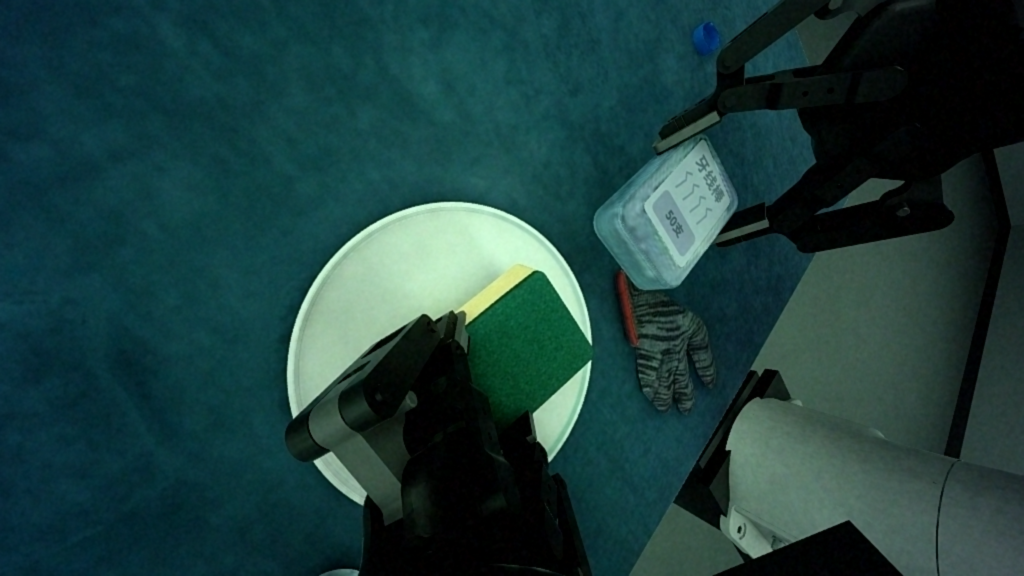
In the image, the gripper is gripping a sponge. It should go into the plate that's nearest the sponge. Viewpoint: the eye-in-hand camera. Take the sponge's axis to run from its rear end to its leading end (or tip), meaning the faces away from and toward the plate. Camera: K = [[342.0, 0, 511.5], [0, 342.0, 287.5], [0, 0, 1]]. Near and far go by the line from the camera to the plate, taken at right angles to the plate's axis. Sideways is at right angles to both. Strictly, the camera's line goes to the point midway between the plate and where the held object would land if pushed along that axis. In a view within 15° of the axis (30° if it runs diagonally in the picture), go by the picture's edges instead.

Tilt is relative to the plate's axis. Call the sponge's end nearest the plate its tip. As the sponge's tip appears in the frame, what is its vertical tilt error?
Tip tilted up
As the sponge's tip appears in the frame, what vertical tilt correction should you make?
Tip tilted down
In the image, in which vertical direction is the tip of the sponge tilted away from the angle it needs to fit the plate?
Up
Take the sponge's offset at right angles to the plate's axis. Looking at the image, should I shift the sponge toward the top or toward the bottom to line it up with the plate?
Shift it toward the bottom of the image.
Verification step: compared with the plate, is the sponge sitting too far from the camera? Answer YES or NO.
NO
